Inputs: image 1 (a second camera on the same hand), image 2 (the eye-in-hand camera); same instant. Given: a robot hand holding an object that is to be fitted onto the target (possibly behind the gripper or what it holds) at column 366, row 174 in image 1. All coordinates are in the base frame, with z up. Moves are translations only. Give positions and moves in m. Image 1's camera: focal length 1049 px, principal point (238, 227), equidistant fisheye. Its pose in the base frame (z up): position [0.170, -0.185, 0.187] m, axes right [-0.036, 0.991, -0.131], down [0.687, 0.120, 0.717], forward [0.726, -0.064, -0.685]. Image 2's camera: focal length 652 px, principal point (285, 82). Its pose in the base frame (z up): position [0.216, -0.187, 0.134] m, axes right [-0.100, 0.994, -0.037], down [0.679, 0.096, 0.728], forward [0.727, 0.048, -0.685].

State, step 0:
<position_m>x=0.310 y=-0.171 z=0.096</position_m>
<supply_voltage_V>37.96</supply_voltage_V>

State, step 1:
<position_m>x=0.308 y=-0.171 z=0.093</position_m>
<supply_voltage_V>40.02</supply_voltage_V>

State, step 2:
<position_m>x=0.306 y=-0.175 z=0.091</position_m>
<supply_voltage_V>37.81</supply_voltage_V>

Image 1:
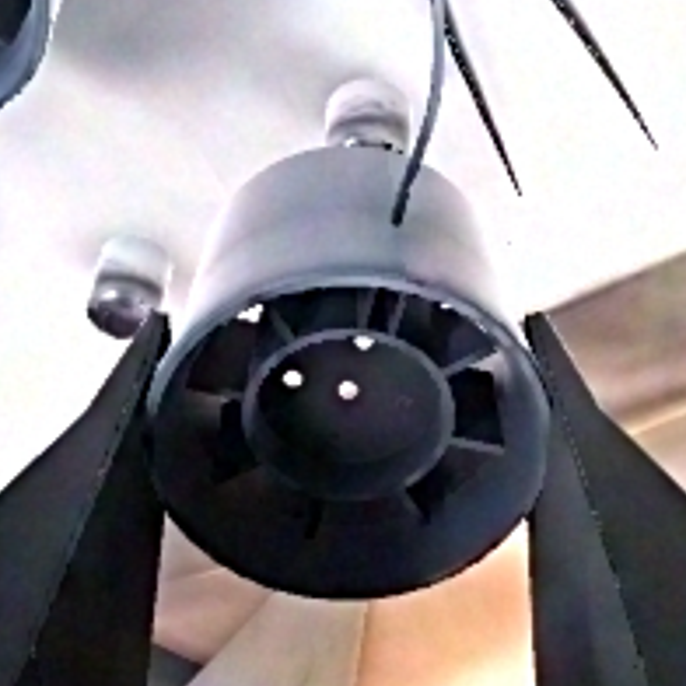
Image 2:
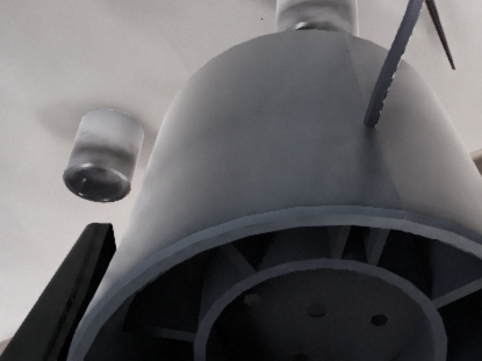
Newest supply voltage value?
37.81 V

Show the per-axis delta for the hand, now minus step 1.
x=-0.002 y=-0.004 z=-0.002

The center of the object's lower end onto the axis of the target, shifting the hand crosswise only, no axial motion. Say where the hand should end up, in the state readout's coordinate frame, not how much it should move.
x=0.305 y=-0.173 z=0.091

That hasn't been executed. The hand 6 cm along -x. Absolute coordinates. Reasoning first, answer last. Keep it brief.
Now at x=0.306 y=-0.175 z=0.091
Move by x=-0.060 y=0.000 z=0.000
x: 0.306 - 0.060 = 0.246
y: -0.175 + 0.000 = -0.175
z: 0.091 + 0.000 = 0.091
Answer: x=0.246 y=-0.175 z=0.091
